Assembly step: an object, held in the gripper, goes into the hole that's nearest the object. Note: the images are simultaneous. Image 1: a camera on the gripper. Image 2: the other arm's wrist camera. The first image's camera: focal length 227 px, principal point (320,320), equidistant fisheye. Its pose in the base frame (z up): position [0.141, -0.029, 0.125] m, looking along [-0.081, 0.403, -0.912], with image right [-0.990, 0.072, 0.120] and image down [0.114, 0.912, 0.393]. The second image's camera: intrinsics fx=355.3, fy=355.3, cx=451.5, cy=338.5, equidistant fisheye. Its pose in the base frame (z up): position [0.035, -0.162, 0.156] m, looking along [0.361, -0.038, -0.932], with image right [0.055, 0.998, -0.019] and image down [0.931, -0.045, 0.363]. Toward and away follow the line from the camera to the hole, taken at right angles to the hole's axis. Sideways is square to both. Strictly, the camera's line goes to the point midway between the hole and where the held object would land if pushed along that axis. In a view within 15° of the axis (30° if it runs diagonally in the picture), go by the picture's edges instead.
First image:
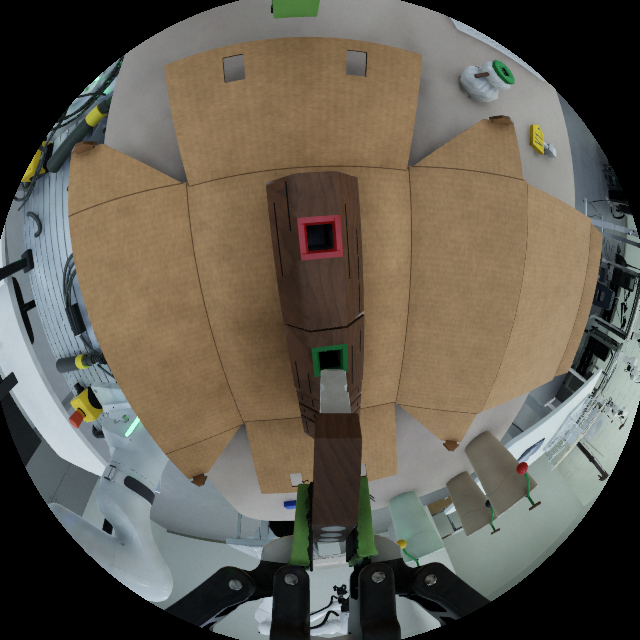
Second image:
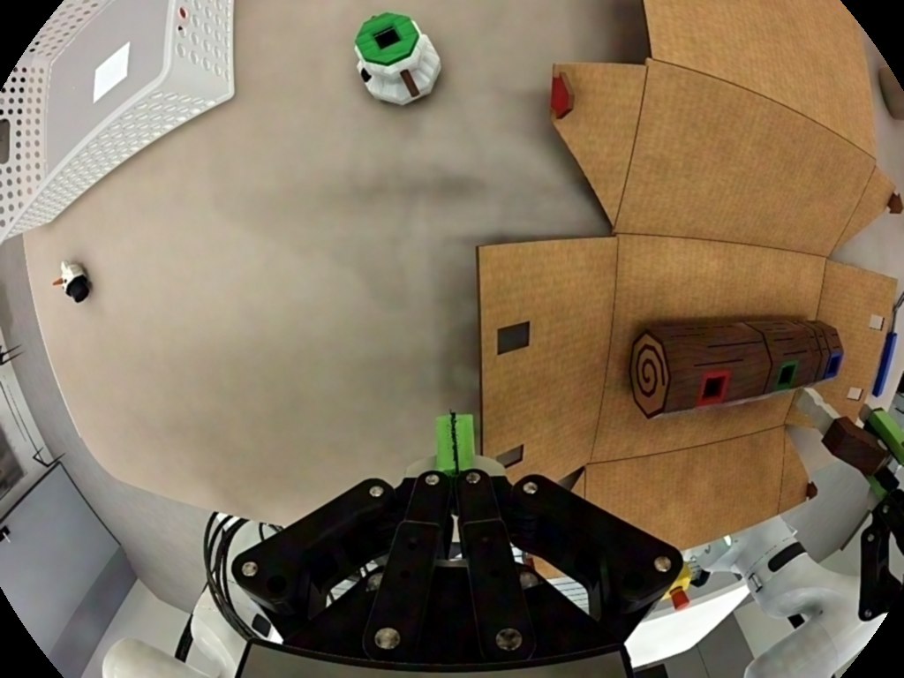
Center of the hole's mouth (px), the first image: (330,361)
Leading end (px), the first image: (332,375)
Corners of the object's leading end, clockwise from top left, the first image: (322,367), (342,368), (341,383), (322,383)
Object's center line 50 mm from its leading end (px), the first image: (336,461)
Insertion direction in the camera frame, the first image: [-0.12, -0.39, 0.91]
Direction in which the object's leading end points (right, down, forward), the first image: [0.01, -0.41, 0.91]
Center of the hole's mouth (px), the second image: (786,376)
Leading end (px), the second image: (801,393)
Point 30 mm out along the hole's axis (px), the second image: (816,397)
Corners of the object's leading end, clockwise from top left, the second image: (801,387), (808,386), (801,399), (793,400)
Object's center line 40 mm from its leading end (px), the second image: (840,435)
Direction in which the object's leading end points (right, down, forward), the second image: [0.01, -0.48, 0.88]
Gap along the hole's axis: 19.7 mm
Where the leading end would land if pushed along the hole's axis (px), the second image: (782,379)
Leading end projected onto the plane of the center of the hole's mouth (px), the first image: (326,355)
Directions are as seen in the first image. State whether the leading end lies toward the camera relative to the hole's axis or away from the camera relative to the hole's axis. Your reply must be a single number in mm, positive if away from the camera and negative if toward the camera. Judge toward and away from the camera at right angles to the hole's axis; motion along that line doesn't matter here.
-4.5
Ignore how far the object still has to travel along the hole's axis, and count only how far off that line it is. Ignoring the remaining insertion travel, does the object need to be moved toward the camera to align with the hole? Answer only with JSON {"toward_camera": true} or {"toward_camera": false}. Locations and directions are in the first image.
{"toward_camera": false}
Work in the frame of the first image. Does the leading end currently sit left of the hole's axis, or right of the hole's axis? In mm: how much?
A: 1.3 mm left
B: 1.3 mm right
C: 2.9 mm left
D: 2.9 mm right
A
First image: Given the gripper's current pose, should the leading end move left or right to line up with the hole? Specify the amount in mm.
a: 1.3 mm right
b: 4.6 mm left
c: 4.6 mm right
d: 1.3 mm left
a
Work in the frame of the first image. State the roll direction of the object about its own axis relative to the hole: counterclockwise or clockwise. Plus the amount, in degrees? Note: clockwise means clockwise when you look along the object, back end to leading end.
Clockwise, 6 degrees
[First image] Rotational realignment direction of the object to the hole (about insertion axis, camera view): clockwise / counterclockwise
counterclockwise
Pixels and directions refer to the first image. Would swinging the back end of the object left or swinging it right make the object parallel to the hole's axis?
Right
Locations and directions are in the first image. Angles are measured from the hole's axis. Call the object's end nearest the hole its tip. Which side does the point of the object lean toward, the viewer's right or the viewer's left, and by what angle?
The viewer's right, 7°
